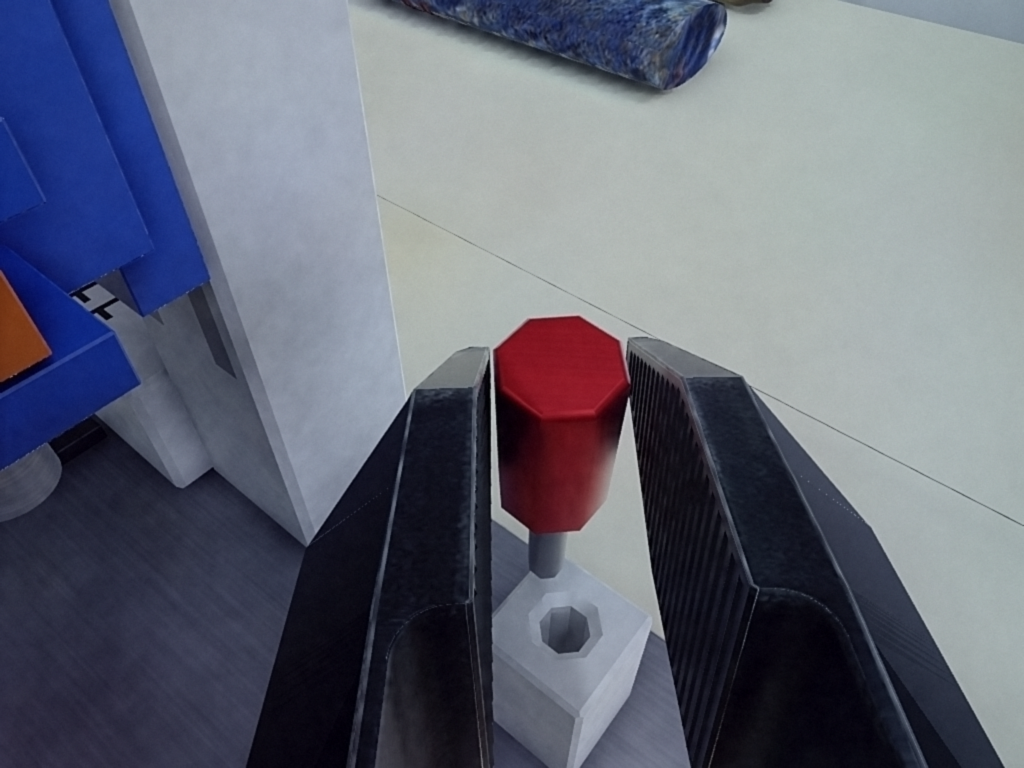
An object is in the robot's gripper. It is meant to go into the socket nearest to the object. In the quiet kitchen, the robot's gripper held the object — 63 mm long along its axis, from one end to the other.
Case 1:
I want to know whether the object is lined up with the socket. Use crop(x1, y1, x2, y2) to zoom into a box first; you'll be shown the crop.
crop(380, 470, 670, 760)
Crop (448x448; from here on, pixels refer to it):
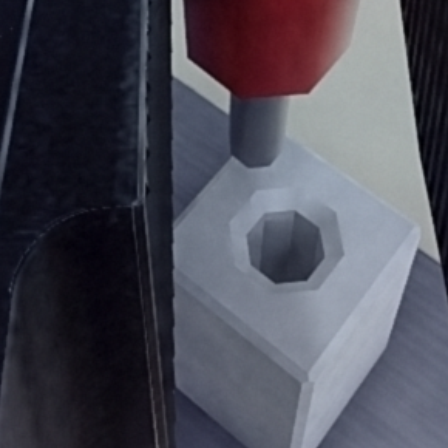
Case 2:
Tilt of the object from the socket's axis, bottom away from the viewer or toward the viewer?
Away
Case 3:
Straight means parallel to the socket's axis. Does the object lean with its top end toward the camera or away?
toward
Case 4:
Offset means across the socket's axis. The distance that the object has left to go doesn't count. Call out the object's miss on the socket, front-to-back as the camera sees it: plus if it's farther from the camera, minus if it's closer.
+5.6 mm
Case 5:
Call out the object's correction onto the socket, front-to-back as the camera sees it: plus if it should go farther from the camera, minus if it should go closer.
-5.6 mm
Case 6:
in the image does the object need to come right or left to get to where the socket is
right
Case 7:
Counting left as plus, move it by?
-4.6 mm
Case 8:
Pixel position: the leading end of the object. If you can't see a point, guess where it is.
(254, 158)
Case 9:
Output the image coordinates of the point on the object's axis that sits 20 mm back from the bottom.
(260, 85)
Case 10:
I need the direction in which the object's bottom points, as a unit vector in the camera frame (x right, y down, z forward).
[0.01, 0.58, 0.81]
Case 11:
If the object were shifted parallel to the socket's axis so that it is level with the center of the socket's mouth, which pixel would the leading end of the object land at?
(252, 190)
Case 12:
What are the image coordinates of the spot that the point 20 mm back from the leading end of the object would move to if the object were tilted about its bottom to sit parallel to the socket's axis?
(261, 61)
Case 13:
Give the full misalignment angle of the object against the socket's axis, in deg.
8°
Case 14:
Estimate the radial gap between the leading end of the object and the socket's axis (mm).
7.3 mm
